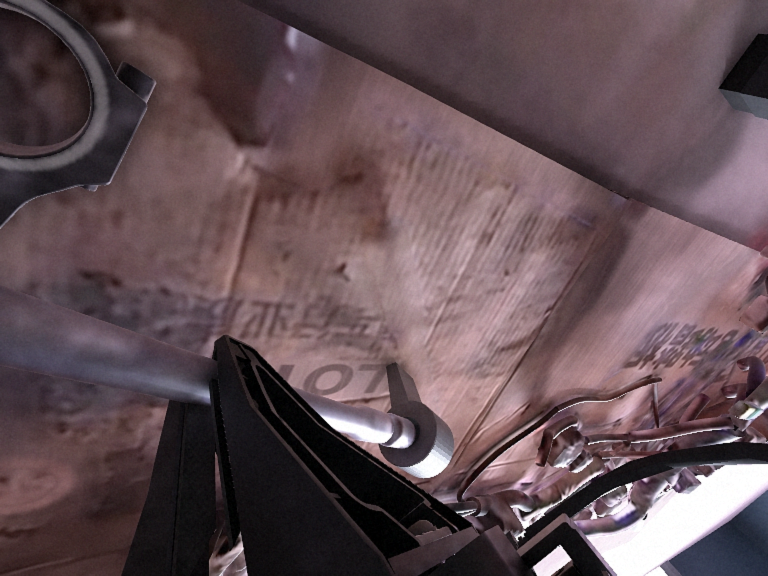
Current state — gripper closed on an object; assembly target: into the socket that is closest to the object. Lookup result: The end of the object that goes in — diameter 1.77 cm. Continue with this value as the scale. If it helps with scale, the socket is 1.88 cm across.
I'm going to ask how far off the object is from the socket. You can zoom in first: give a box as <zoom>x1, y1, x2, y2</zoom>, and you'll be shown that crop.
<zoom>330, 390, 440, 500</zoom>
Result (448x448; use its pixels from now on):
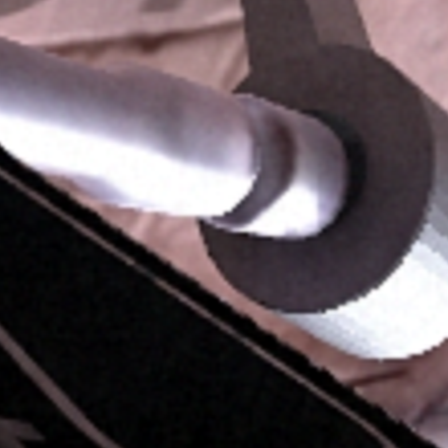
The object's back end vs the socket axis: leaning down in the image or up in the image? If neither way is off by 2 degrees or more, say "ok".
Down
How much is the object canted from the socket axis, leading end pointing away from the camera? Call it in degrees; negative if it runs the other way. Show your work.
If it were straight, the object would be seen about 31° from end-on
It's seen about 18° from end-on
Its back end leans 31 - 18 = 13° closer to the camera, so its leading end points farther from the camera
=> 13
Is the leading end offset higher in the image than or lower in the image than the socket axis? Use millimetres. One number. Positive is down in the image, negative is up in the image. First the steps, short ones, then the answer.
Leading end at [294, 176], socket at [310, 170]
Gap along the axis ≈ 3.3 mm
Pushed straight in, it lands at [303, 182]
Its miss has a component of 13.4 px down in the image
Scale that way ≈ 6.75 px/mm
Offset = 13.4 / 6.75 = 2.0 mm
=> 2.0
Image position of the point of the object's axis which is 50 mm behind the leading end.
[175, 143]
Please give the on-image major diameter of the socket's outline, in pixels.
127 px
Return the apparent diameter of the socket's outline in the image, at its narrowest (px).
107 px
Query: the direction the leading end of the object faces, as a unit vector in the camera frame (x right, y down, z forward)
[0.34, 0.39, 0.86]
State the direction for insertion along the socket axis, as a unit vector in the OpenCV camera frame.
[0.46, 0.55, 0.70]
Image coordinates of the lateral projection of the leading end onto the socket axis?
[301, 164]
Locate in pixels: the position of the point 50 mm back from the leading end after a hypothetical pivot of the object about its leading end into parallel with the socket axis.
[130, 62]
